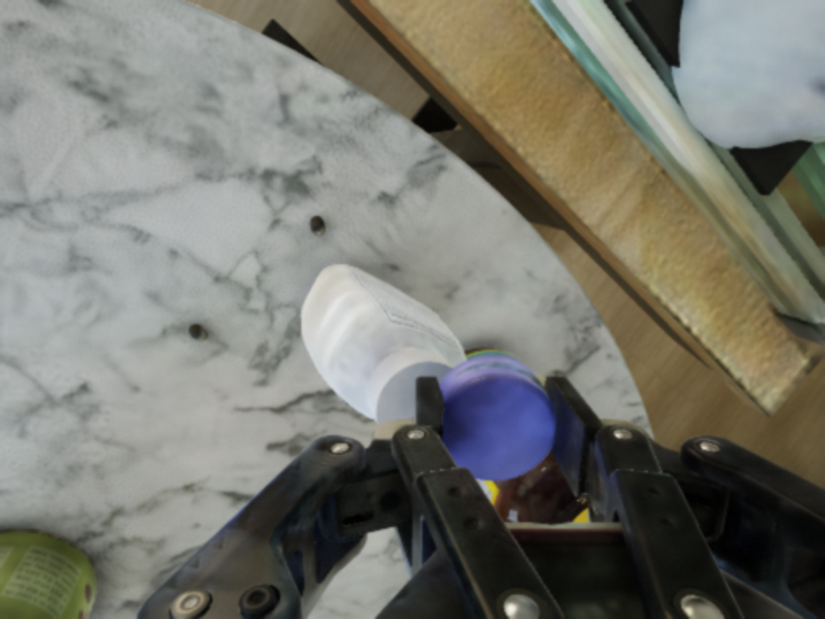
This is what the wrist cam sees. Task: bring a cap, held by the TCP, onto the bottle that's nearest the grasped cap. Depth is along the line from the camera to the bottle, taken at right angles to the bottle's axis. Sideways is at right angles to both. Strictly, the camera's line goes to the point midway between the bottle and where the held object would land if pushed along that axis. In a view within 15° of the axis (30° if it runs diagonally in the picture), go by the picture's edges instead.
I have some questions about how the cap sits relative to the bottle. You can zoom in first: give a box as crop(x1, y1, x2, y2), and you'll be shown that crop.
crop(250, 210, 590, 550)
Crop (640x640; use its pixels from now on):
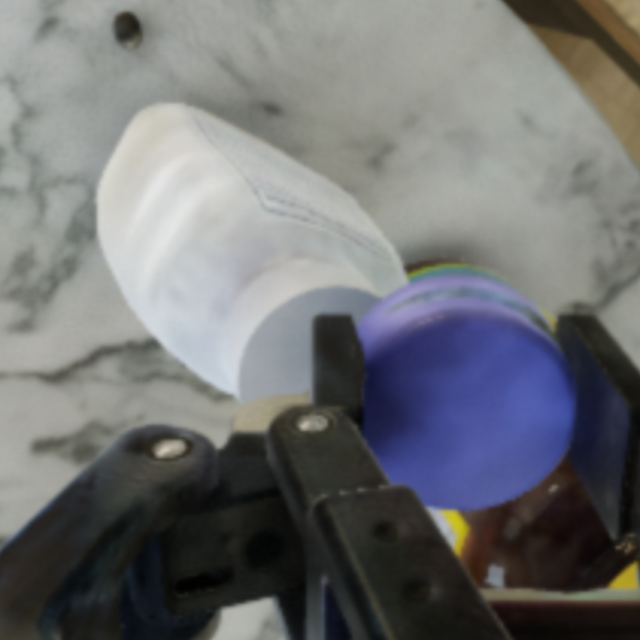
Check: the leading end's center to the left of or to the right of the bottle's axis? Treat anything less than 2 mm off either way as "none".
Right
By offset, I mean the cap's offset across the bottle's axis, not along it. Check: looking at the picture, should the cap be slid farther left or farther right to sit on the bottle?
Farther left
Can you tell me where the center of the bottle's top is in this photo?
[327, 372]
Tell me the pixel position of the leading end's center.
[450, 371]
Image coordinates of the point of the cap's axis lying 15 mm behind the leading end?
[465, 422]
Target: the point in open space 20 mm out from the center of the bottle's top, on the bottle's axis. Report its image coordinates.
[362, 426]
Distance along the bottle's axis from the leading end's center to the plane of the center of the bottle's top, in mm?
14 mm
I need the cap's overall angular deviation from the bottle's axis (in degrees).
16 degrees
